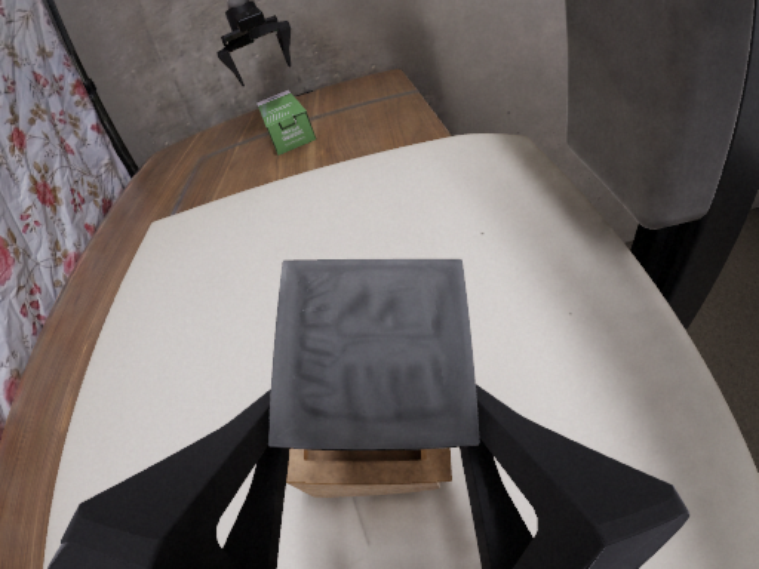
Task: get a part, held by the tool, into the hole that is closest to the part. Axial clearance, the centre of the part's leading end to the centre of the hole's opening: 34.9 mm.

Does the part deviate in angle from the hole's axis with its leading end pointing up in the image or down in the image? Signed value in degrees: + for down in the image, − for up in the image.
-5
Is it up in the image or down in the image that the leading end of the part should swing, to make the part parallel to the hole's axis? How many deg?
Down, 5°
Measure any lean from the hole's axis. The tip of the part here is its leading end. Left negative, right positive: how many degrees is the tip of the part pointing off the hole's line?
3°
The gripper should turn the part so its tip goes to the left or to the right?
So the tip goes to the left.
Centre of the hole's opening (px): x=364, y=402
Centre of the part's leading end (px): x=373, y=383
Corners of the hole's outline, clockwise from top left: x=308, y=346, x=420, y=347, x=426, y=459, x=303, y=460
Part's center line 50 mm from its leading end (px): x=372, y=350
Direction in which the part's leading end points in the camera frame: [-0.01, 0.43, 0.90]
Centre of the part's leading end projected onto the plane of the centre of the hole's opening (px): x=370, y=402
